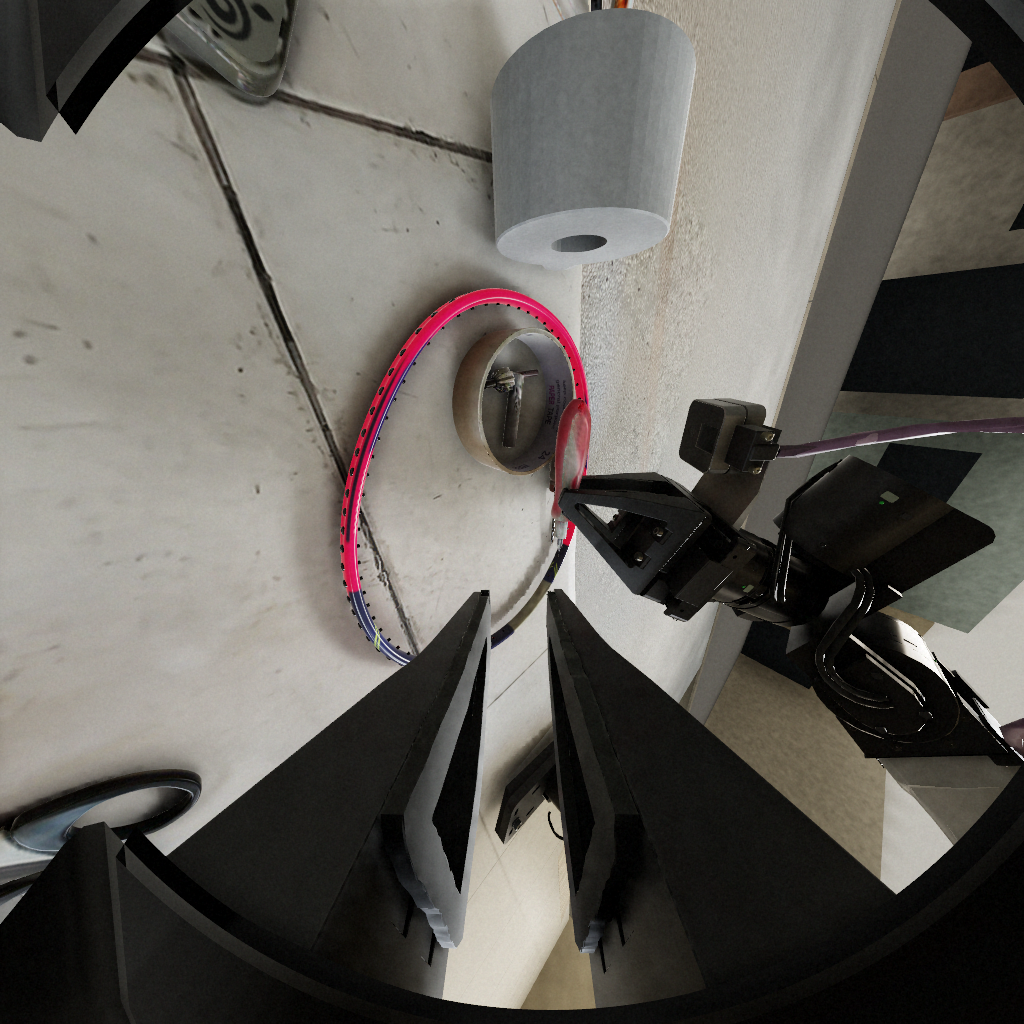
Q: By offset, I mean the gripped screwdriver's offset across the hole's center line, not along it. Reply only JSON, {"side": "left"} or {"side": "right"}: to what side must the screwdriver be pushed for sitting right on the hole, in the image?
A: {"side": "left"}
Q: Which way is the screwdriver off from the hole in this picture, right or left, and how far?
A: Right, 5.0 mm
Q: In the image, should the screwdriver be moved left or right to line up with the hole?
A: Left
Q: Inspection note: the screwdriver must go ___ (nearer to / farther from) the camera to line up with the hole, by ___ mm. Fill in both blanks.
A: Nearer to, 8.3 mm
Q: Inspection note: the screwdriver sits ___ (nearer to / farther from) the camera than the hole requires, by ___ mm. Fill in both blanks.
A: Farther from, 8.3 mm
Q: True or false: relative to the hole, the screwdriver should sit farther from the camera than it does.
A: False
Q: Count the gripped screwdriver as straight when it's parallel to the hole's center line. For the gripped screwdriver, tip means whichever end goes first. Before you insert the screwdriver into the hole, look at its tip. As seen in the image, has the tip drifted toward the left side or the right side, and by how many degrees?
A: The right side, 3 degrees
